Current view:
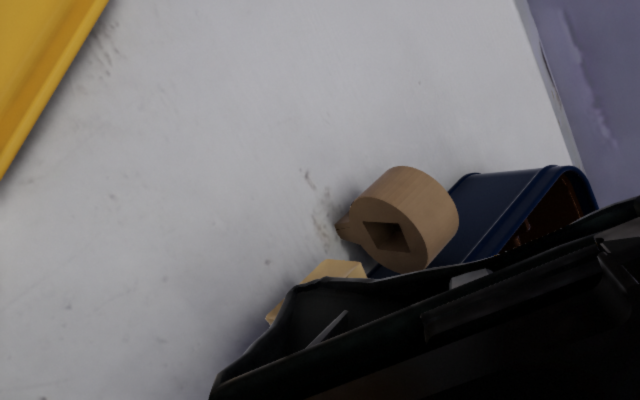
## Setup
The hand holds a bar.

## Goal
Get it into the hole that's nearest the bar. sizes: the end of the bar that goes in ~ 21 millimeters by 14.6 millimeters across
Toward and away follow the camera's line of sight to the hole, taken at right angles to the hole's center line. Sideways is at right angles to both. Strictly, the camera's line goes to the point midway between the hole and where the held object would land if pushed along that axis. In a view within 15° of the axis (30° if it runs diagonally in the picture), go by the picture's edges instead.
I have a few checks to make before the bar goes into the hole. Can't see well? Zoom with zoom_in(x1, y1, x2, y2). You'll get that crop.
zoom_in(300, 120, 480, 300)
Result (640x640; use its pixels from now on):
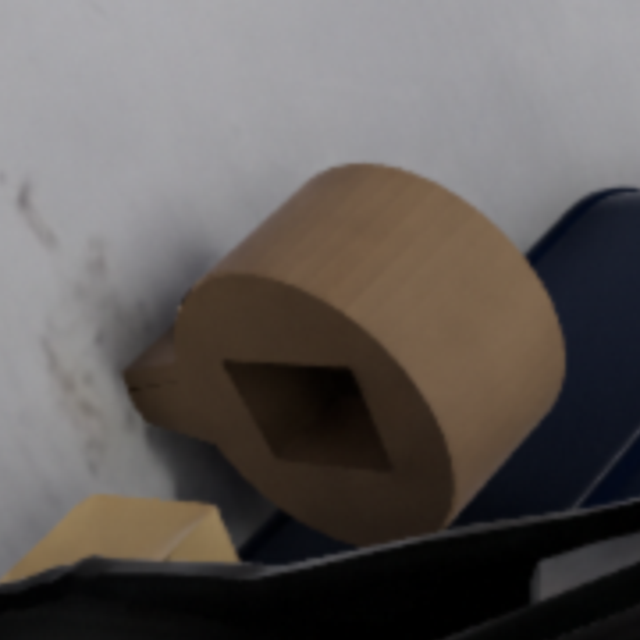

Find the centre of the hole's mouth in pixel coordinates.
x=307, y=415

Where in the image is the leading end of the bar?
x=181, y=548

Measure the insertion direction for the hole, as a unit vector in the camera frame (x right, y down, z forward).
[0.64, -0.56, 0.52]

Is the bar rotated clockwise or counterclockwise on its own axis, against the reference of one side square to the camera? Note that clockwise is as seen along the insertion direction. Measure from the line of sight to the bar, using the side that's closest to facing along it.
Clockwise

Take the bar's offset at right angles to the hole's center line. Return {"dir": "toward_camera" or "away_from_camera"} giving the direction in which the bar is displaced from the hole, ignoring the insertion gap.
{"dir": "toward_camera"}

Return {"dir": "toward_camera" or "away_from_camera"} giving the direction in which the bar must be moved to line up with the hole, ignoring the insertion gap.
{"dir": "away_from_camera"}
